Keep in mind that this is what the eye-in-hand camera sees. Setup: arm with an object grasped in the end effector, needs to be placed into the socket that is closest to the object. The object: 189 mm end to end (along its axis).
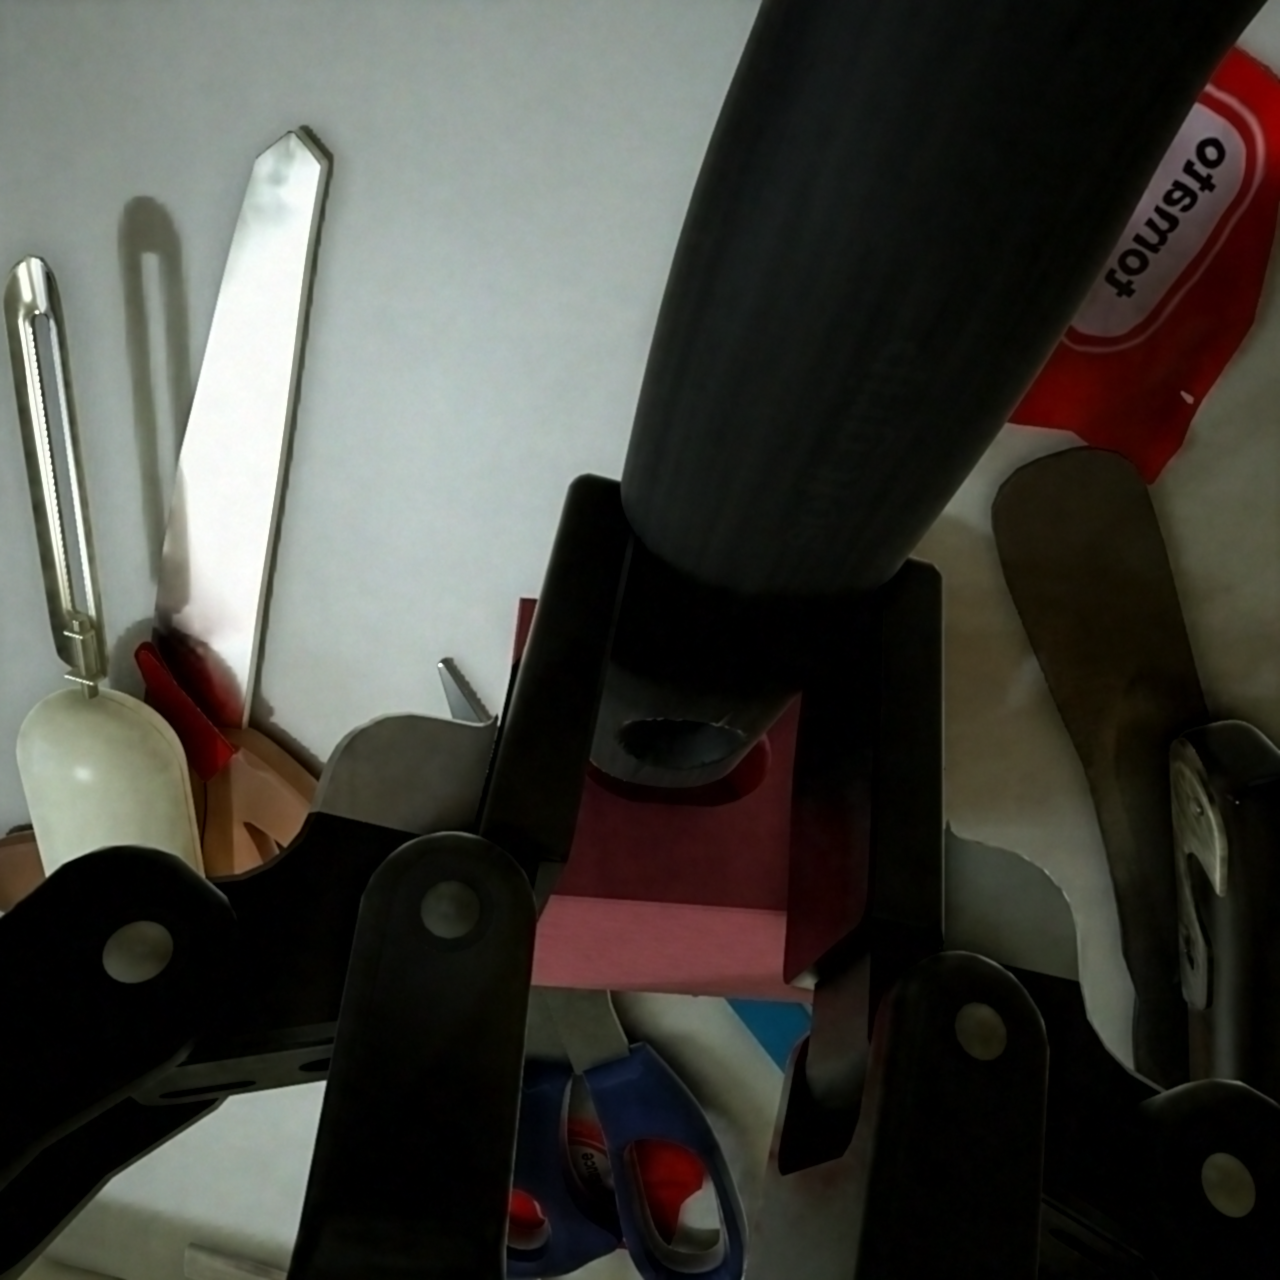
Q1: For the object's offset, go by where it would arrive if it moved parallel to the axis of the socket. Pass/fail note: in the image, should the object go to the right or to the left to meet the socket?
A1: To the right
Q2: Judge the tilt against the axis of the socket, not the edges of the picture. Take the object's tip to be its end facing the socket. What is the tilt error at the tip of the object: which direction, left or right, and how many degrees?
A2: Left, 6°
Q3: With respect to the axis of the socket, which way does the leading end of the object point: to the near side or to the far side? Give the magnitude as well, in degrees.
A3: 4 degrees to the near side
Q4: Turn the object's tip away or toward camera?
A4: away
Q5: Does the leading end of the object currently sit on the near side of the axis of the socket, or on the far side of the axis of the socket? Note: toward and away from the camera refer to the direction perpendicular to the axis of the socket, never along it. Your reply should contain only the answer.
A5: near side
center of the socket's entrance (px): (674, 748)
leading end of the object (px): (656, 753)
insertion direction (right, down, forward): [-0.09, 0.52, 0.85]
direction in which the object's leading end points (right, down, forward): [-0.19, 0.54, 0.82]
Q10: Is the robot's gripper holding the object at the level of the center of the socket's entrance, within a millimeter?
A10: yes
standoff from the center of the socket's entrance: 0.5 mm
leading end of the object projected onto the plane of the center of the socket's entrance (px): (655, 755)
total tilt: 7 degrees
